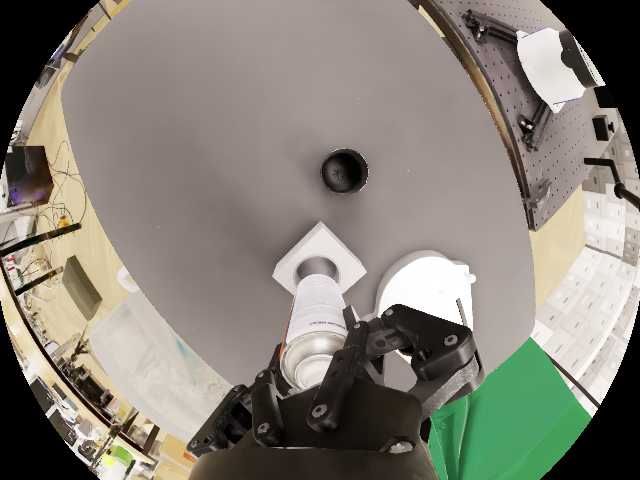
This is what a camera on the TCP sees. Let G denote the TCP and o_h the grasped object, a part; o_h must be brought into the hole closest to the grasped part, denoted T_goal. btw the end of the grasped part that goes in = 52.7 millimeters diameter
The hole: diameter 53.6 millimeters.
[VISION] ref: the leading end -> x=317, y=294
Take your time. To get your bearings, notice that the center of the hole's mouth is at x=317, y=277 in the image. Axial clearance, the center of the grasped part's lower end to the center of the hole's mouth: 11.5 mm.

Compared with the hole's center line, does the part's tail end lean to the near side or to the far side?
Near side
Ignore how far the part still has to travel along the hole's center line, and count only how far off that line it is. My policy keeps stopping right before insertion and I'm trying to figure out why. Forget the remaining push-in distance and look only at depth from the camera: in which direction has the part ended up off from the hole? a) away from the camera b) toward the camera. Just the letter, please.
a
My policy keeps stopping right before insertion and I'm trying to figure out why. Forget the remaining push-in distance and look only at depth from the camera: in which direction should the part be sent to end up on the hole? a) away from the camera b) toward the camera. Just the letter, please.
b
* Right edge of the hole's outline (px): x=339, y=275
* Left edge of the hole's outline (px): x=295, y=278
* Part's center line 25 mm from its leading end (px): x=318, y=301
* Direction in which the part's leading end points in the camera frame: [-0.02, -0.09, 1.00]
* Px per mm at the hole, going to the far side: 0.8
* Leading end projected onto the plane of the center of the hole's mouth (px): x=317, y=290
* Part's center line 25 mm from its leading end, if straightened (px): x=318, y=305
